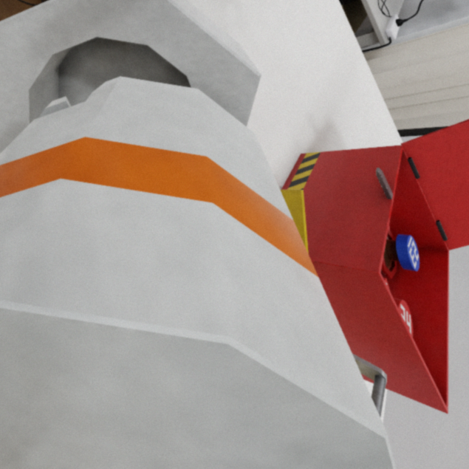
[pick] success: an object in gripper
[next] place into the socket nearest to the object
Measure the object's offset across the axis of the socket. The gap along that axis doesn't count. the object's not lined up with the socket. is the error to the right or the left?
to the right

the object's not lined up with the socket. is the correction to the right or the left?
to the left

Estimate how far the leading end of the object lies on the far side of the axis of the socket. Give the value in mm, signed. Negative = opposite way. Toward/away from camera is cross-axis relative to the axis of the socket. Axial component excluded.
-5.9

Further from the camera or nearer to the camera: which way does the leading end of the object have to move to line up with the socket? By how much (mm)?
5.9 mm further

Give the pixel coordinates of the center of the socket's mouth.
(113, 124)

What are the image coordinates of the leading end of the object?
(141, 198)

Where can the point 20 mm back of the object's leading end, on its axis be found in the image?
(128, 270)

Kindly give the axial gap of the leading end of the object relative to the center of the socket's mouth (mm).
40.2

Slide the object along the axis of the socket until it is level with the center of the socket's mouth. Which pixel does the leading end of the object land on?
(155, 122)

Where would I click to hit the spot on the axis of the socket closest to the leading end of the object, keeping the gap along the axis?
(80, 199)
